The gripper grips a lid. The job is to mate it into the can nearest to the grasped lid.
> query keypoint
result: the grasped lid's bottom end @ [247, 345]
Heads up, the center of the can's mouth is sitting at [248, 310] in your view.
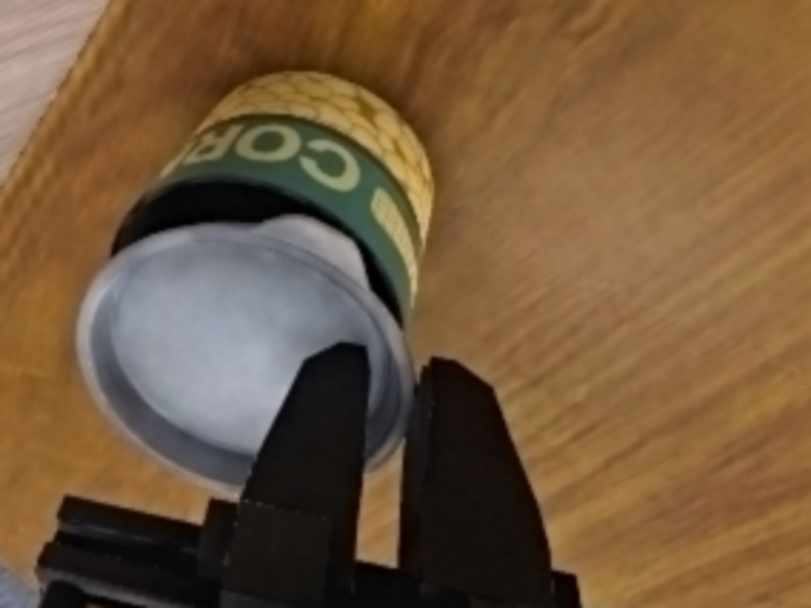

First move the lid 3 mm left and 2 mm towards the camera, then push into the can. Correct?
No. Tilt the lid's rear end 5° left and 3° away from the camera, pivoting on its leading end. Then make that move, and push it straight in.
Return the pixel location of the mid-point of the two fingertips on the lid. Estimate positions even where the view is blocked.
[389, 381]
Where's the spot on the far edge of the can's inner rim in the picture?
[207, 401]
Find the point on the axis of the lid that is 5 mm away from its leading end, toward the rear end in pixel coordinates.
[242, 362]
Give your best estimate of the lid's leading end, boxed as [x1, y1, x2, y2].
[109, 220, 396, 452]
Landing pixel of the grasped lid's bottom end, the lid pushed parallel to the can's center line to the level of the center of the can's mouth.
[257, 323]
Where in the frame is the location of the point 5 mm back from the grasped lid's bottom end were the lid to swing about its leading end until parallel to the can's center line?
[239, 362]
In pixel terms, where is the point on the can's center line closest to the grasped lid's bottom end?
[238, 331]
